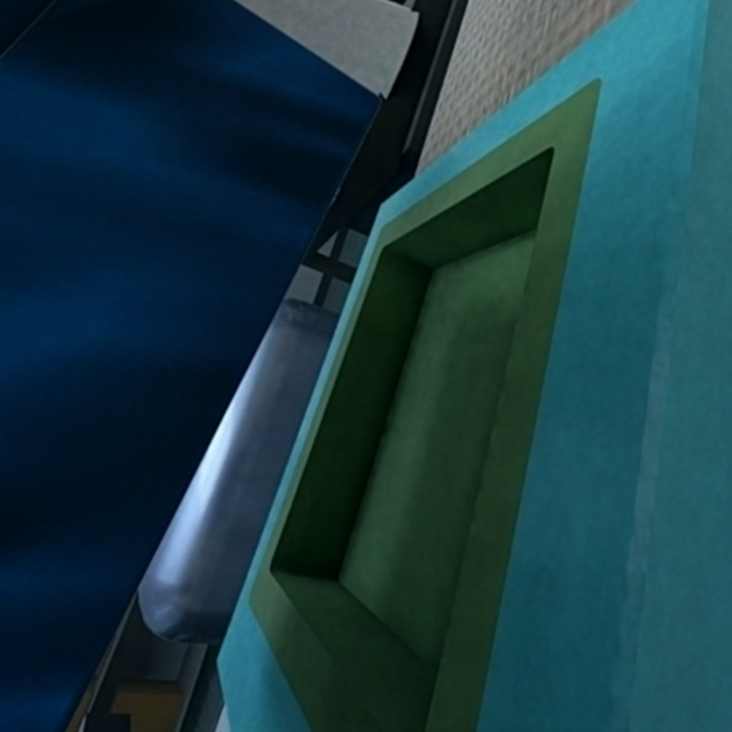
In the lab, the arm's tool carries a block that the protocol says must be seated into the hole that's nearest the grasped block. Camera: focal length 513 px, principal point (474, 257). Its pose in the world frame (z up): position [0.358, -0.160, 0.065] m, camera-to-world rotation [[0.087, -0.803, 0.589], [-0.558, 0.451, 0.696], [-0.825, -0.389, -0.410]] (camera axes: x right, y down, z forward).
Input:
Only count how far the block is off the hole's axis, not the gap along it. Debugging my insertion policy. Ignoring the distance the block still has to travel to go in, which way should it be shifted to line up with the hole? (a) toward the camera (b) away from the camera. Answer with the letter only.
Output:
b
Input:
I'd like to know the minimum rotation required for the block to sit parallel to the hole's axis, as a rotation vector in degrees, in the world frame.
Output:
[-2, -4, 0]
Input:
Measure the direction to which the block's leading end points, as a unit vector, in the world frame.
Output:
[-0.07, 0.03, -1.00]
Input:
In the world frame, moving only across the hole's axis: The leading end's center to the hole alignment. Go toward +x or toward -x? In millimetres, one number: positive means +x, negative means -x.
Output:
13
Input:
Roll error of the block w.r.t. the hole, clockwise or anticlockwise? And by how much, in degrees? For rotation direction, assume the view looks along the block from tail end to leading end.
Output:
anticlockwise, 1 degree
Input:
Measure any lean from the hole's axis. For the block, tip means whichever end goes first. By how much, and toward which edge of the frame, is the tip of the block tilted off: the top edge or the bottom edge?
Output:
4° toward the bottom edge
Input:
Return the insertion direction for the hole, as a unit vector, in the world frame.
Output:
[0.00, 0.00, -1.00]
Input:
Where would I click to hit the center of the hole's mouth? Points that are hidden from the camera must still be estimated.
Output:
(386, 395)
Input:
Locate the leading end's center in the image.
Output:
(188, 417)
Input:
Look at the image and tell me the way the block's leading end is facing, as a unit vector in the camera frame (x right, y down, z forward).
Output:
[0.80, 0.46, 0.38]
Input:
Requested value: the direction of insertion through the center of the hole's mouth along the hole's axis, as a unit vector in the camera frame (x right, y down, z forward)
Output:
[0.83, 0.39, 0.41]
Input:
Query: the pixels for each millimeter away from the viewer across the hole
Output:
2.2
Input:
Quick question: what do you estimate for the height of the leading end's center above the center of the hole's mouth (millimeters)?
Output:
28 mm
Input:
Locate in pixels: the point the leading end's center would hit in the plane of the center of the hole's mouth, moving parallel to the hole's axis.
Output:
(388, 467)
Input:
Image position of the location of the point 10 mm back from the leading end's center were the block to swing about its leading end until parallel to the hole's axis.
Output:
(97, 395)
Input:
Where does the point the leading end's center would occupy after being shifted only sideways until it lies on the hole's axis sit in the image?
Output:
(217, 342)
